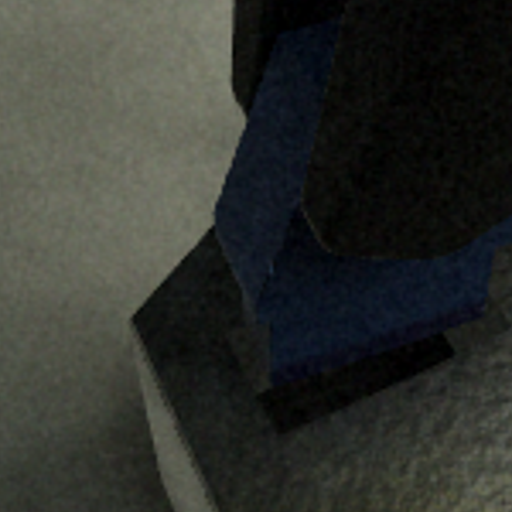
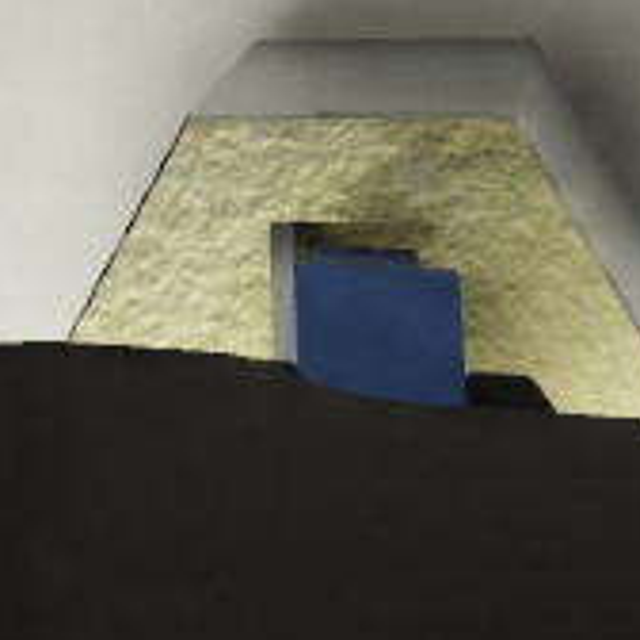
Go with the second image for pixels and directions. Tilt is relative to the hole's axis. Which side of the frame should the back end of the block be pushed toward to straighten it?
Left
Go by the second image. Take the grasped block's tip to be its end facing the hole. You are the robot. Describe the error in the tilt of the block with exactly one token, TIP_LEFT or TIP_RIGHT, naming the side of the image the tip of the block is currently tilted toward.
TIP_LEFT
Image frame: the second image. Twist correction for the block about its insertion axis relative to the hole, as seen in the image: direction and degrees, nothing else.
counterclockwise 5°
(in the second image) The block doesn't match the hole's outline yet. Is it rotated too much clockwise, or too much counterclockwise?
It's rotated too much clockwise.
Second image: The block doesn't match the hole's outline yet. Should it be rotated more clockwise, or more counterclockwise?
It should be rotated more counterclockwise.
